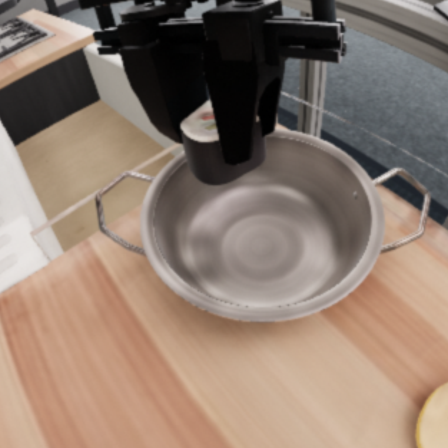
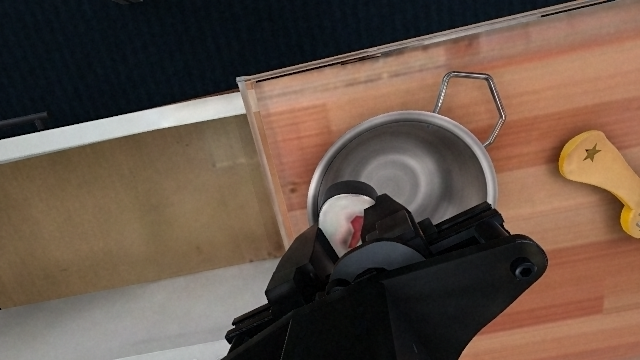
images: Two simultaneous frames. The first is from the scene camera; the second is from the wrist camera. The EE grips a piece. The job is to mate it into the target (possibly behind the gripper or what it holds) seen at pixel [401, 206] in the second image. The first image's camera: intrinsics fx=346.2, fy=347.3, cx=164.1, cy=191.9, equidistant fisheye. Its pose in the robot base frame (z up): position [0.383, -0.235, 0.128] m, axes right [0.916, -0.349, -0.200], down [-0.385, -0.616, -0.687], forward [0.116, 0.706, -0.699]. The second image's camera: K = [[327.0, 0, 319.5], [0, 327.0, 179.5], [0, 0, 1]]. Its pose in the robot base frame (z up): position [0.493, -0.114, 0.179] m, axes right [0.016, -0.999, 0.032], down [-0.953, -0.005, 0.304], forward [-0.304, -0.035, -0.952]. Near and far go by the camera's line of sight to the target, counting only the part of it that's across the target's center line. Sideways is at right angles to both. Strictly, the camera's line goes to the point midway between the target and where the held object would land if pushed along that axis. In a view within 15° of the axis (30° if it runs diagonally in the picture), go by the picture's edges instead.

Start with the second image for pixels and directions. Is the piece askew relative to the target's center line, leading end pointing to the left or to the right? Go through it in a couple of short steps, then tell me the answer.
Leading end at [352, 212]
20 mm back along its center line: [352, 230]
If it were straight, that would be at [358, 231]
The difference has a component of 4.6 px to the left
At about 2.31 px/mm, that's 4.6 / 2.31 = 2.0 mm
Its back end leans asin(2.0 / 20) = 6° that way, so its leading end points to the right
Answer: Right

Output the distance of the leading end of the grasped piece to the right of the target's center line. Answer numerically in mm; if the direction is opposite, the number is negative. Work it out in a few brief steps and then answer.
Leading end at [352, 212], target at [401, 206]
Gap along the axis ≈ 3.3 mm
Pushed straight in, it lands at [351, 210]
Its miss has a component of 45.8 px to the left
Scale that way ≈ 2.02 px/mm
Offset = 45.8 / 2.02 = 22.7 mm
Answer: -22.7

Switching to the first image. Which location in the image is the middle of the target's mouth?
[262, 202]

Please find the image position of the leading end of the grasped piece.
[227, 160]

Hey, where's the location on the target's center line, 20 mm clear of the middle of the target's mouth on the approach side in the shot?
[262, 162]

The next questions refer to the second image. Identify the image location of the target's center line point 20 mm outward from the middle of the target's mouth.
[414, 224]

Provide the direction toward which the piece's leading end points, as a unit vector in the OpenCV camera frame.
[0.09, -0.28, 0.95]

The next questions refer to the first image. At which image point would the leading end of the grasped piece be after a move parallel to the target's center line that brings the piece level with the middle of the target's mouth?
[228, 166]

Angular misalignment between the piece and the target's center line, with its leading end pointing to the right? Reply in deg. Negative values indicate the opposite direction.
+2

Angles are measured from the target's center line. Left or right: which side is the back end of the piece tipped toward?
Left
